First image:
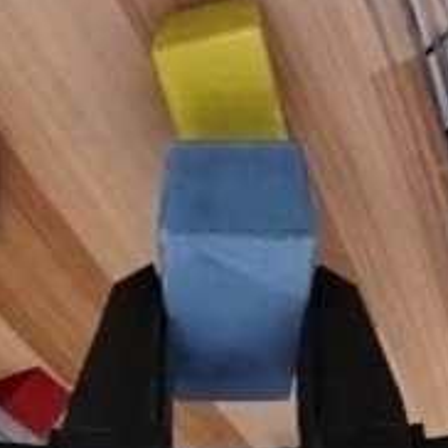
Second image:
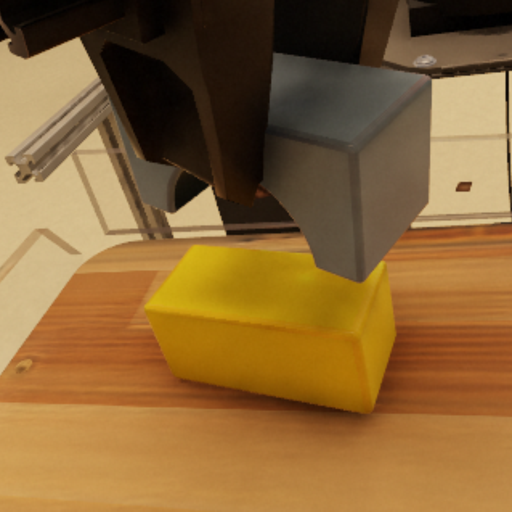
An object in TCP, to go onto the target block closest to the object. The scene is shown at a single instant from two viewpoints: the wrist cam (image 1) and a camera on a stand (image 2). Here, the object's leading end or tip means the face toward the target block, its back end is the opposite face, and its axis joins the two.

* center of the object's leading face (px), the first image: [233, 238]
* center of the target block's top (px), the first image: [232, 138]
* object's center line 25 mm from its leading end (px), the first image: [234, 319]
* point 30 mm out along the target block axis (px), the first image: [234, 204]
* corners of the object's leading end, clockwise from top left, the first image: [167, 137], [303, 138], [282, 312], [179, 312]
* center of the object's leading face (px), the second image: [278, 204]
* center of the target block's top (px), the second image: [262, 282]
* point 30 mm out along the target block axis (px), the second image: [234, 184]
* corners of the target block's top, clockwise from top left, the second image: [191, 241], [387, 256], [357, 336], [139, 307]
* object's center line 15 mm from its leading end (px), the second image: [269, 146]
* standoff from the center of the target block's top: 27.0 mm
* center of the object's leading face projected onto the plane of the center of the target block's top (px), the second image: [300, 294]
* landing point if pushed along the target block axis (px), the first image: [231, 176]
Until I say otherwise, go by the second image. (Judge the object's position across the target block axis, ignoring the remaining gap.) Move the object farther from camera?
Yes
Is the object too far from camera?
No
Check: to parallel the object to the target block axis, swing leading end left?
no
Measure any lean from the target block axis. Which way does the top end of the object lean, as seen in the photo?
Right
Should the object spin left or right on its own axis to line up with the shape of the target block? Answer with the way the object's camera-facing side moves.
right
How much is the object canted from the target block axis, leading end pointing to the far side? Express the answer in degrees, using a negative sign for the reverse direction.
4
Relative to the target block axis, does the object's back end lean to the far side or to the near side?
near side
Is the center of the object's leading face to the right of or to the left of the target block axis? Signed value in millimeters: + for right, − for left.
8.7
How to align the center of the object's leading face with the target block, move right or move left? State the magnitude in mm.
left, 8.7 mm
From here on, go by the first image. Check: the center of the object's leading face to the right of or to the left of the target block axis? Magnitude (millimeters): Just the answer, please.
left, 0.5 mm
